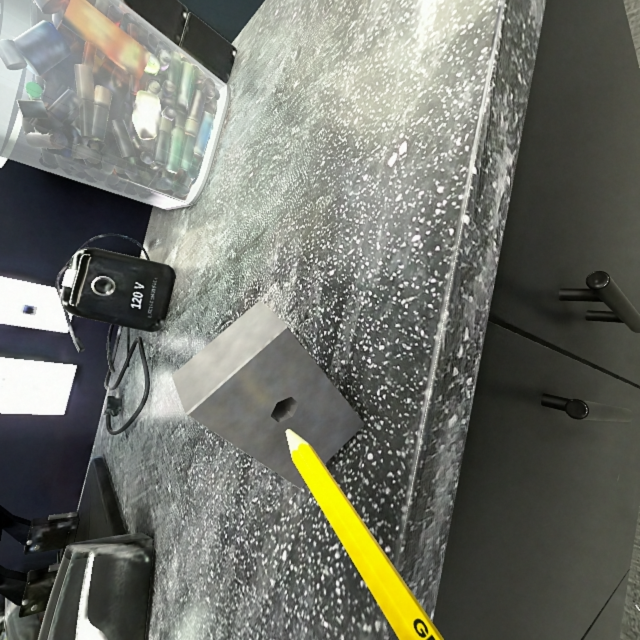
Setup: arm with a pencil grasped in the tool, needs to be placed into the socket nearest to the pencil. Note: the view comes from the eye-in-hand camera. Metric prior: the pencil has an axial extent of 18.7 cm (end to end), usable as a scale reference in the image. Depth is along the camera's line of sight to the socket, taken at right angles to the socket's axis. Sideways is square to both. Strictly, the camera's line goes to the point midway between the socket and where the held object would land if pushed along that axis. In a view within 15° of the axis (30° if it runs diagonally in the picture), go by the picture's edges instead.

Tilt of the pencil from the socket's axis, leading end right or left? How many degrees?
1 deg right

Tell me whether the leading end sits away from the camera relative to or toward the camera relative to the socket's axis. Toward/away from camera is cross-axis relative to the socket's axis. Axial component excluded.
away

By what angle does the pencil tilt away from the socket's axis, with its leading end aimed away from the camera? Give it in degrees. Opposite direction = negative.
1
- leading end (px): (287, 430)
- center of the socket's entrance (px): (285, 409)
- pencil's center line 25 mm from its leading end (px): (324, 488)
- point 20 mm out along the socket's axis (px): (313, 448)
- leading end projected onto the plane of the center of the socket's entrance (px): (280, 419)
